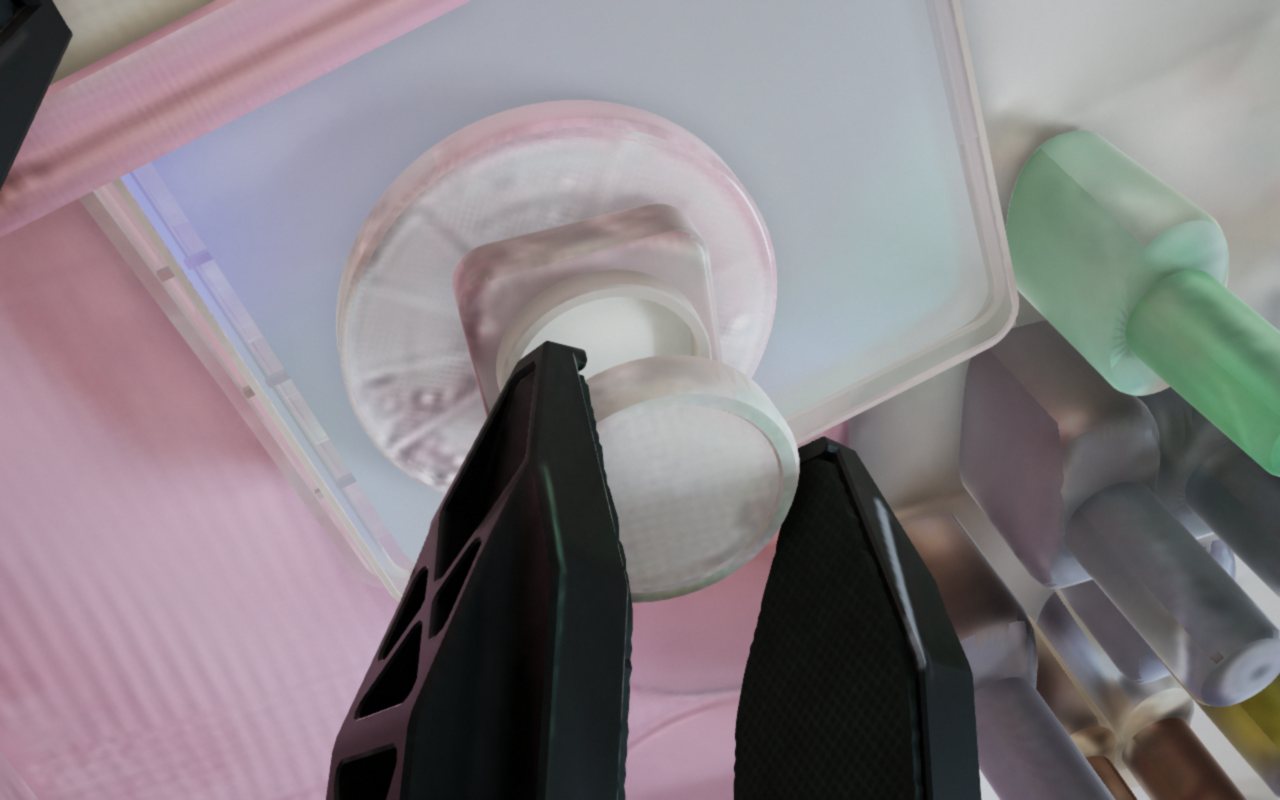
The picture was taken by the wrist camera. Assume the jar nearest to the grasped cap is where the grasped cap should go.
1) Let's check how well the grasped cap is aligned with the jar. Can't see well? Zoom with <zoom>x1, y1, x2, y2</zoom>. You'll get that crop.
<zoom>400, 140, 920, 660</zoom>
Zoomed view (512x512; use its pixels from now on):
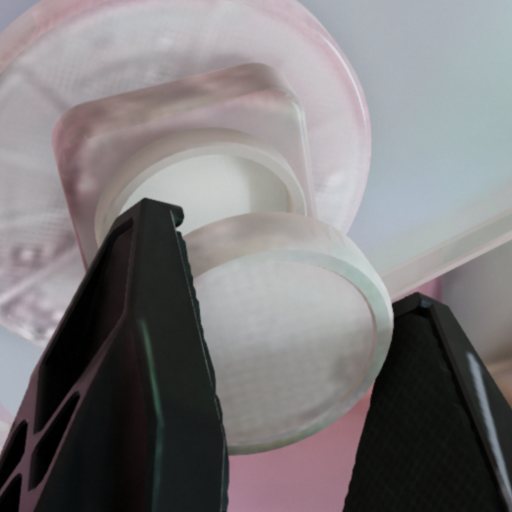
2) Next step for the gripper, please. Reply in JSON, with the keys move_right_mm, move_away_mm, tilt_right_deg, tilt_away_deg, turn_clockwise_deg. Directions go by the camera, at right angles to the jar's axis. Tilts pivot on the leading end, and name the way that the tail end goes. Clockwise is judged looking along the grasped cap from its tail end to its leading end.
{"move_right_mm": 0.3, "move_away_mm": -2.1, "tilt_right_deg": 0, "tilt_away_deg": 1, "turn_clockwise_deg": 0}
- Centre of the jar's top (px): [207, 231]
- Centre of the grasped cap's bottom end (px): [246, 323]
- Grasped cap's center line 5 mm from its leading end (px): [259, 350]
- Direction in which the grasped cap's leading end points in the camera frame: [-0.28, -0.55, 0.79]
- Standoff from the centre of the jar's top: 15.8 mm
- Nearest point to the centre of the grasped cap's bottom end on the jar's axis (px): [243, 309]
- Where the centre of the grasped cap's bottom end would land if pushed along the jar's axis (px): [210, 244]
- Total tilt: 1.4 degrees
